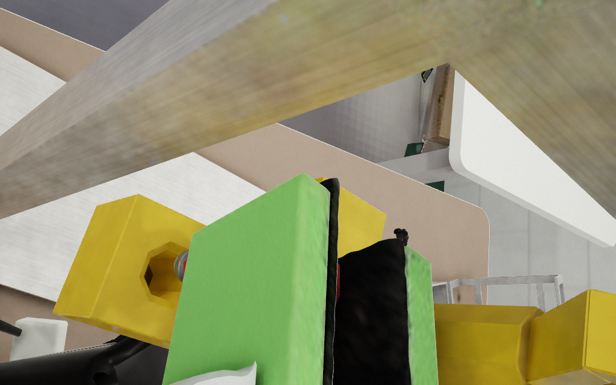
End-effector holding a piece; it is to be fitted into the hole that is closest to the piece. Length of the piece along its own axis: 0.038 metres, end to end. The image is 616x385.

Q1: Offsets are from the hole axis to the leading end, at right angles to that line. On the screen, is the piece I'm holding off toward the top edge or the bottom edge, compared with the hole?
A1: top
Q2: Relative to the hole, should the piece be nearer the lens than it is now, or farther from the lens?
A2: Nearer
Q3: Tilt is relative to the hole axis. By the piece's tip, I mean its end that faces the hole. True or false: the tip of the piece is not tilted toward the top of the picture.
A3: False
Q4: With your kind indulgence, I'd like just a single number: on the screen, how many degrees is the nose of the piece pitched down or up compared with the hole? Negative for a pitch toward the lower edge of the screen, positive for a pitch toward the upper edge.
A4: +8°
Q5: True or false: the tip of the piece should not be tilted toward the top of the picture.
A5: True
